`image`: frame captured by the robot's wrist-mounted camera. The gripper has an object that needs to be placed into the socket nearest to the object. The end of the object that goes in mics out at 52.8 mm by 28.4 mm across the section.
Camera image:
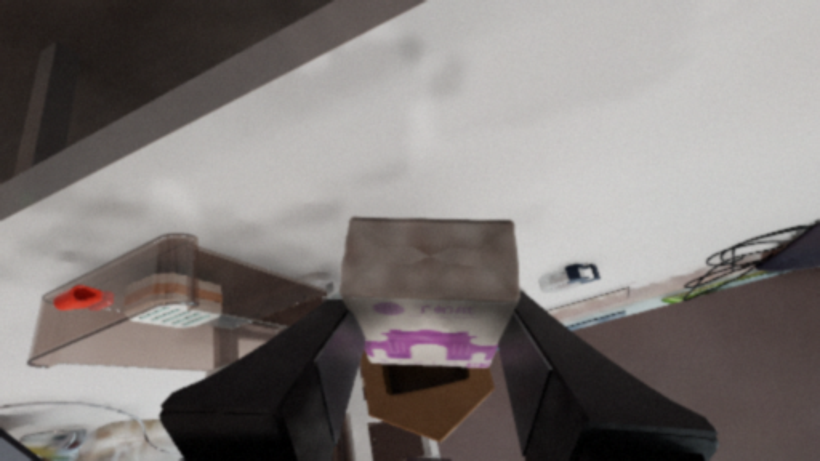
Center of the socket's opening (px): [424, 364]
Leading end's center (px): [429, 335]
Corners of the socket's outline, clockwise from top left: [379, 350], [459, 332], [471, 379], [386, 397]
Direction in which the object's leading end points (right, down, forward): [0.04, 0.51, 0.86]
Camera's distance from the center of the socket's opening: 29.8 cm
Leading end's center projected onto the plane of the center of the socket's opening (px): [436, 366]
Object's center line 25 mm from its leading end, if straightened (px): [427, 322]
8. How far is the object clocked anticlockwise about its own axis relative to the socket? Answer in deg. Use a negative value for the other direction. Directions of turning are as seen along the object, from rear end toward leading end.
-14
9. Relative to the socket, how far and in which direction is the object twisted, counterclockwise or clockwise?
It's twisted 14° clockwise.
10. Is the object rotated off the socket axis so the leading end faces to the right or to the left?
Left
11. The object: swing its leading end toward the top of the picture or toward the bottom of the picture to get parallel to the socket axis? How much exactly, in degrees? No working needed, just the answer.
6° up
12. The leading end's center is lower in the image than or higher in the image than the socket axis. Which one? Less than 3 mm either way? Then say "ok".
ok
